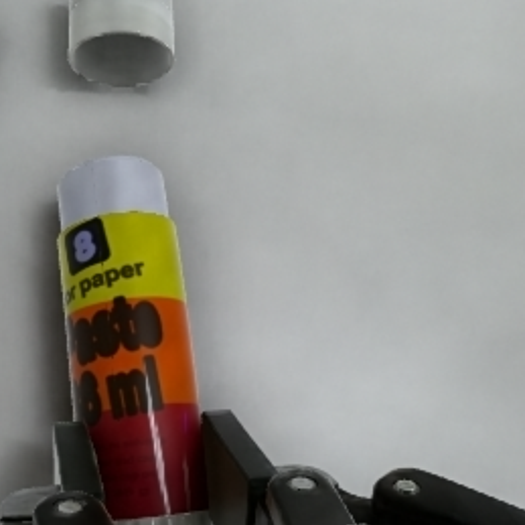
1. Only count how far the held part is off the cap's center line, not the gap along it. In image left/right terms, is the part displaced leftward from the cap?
Yes
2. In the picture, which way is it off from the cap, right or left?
left
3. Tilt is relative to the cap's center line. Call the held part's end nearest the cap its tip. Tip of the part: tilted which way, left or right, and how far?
8° to the left
